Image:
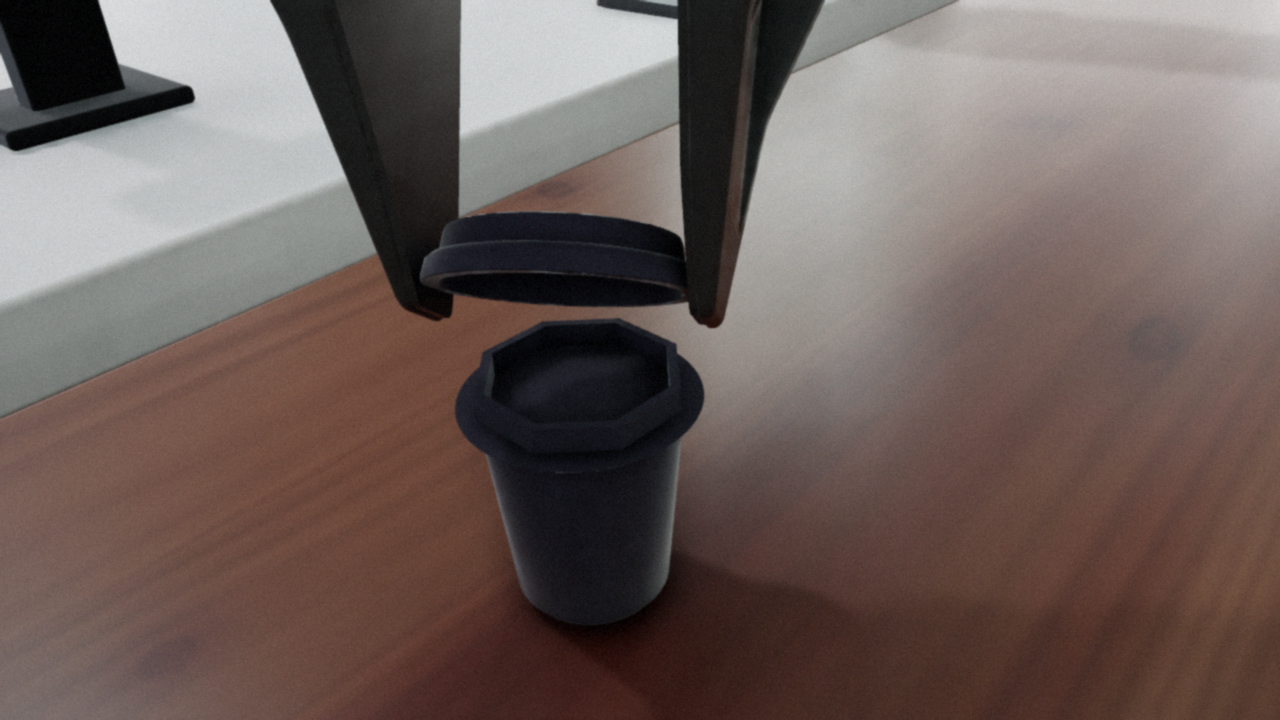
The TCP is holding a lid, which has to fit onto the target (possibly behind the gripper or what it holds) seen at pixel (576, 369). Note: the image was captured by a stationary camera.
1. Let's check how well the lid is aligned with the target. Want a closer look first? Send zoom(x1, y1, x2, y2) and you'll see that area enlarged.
zoom(280, 60, 720, 500)
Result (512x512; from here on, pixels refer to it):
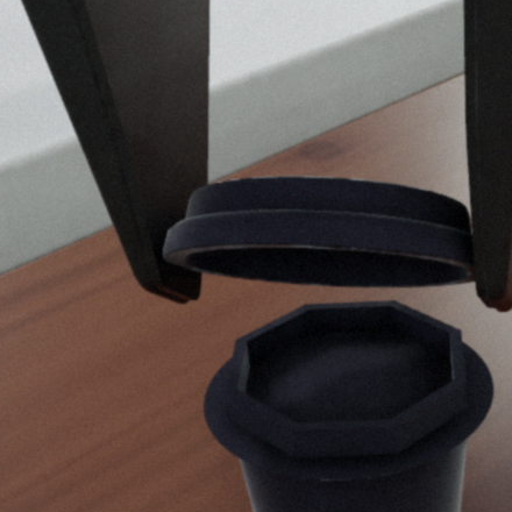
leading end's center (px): (328, 268)
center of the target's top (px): (345, 359)
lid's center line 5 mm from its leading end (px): (330, 224)
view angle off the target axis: 58°
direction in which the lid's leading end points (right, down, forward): [-0.04, 1.00, -0.06]
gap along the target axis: 14.8 mm
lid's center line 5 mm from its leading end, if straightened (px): (324, 228)
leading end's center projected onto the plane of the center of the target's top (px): (337, 379)
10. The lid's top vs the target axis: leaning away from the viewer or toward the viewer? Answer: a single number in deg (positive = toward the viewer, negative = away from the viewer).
-35
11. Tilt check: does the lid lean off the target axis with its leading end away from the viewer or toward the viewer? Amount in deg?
35° toward
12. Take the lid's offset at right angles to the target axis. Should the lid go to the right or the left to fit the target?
It should go to the right.
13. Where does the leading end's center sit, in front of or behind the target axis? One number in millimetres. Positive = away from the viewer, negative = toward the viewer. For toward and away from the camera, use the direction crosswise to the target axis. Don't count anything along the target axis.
-4.2
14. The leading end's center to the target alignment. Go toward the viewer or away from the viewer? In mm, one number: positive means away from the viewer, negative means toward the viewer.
4.2
